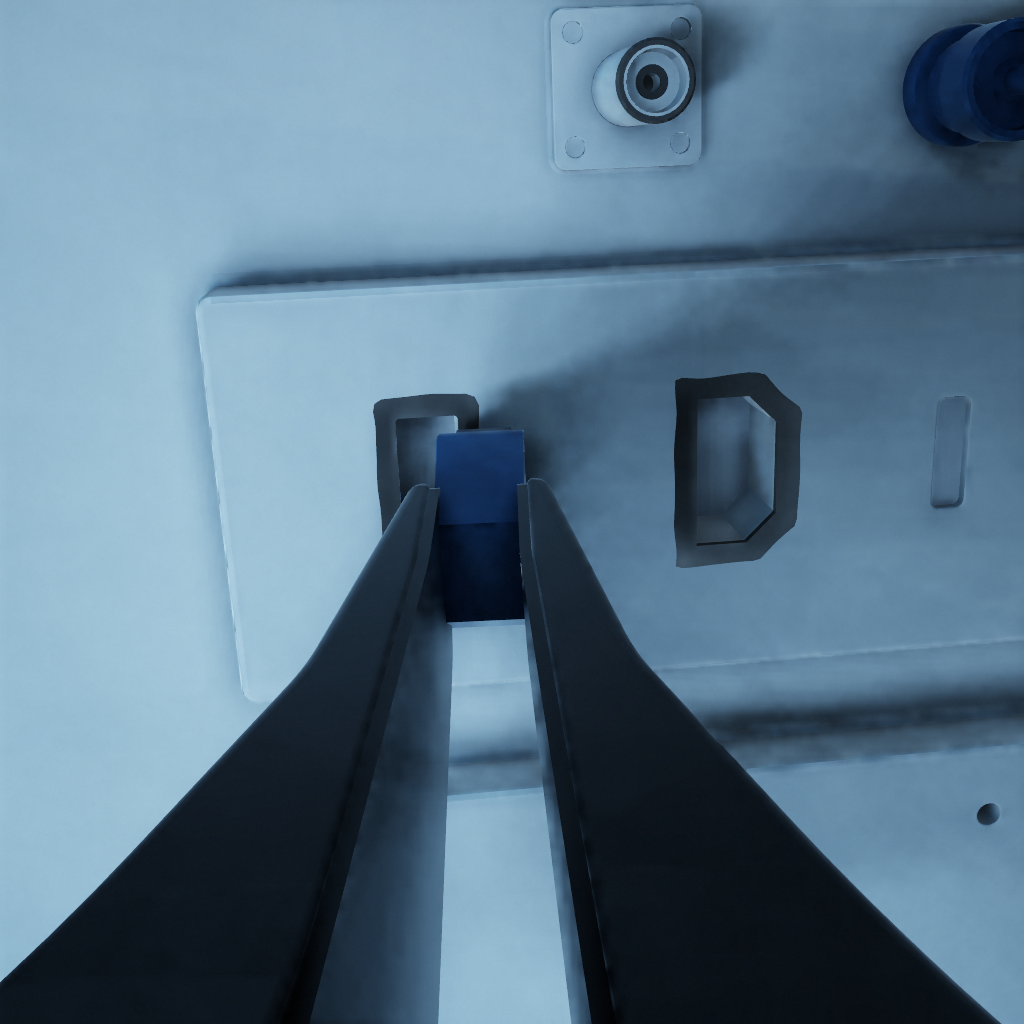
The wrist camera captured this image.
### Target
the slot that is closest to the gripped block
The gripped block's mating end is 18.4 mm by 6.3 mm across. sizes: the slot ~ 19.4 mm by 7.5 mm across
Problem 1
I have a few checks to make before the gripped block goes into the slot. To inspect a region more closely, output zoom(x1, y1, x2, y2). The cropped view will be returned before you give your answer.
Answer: zoom(330, 340, 680, 690)
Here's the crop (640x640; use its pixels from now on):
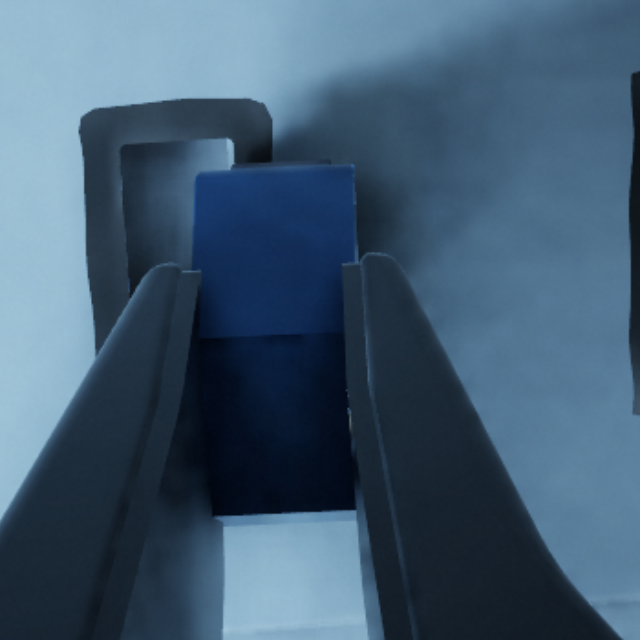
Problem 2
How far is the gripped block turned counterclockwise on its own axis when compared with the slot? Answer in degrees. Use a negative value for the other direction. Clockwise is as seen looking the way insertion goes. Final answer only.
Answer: 0
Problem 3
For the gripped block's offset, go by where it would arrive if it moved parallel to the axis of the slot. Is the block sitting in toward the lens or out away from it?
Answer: out
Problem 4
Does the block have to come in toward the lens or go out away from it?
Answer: in
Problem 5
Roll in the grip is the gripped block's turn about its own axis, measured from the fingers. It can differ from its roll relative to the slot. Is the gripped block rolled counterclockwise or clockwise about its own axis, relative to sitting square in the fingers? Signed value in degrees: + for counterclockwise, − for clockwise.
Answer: -1
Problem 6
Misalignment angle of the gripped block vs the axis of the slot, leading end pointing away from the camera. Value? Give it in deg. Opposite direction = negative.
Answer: 4
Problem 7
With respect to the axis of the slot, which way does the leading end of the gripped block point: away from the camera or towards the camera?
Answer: Away
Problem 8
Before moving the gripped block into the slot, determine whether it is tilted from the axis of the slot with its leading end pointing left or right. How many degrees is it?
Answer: Right, 5 degrees
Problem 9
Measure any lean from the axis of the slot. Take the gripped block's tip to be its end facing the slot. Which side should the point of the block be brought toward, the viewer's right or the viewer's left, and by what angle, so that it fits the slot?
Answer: The viewer's left, 5°
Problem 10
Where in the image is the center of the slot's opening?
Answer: x=185, y=286
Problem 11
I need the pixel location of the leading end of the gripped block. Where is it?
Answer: x=288, y=303
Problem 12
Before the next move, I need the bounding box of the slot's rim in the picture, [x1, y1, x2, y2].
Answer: [117, 136, 250, 430]
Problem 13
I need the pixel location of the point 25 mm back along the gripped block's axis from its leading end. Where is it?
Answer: x=278, y=415
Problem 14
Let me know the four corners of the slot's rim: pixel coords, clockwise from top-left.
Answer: x=117, y=143, x=235, y=136, x=250, y=422, x=137, y=430
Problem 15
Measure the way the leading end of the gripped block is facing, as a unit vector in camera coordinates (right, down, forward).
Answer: [0.00, -0.24, 0.97]
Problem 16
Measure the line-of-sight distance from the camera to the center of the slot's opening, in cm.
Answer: 13.8 cm
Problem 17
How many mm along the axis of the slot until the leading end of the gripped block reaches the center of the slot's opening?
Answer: 3 mm
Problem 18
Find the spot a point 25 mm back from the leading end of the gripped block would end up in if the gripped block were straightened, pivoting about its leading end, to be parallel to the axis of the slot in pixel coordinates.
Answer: x=328, y=440
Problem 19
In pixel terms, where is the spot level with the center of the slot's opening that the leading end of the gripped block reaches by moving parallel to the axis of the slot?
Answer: x=285, y=290
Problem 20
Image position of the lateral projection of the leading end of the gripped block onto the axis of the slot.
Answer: x=187, y=298
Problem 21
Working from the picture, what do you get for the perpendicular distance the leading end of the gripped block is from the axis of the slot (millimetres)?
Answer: 7 mm
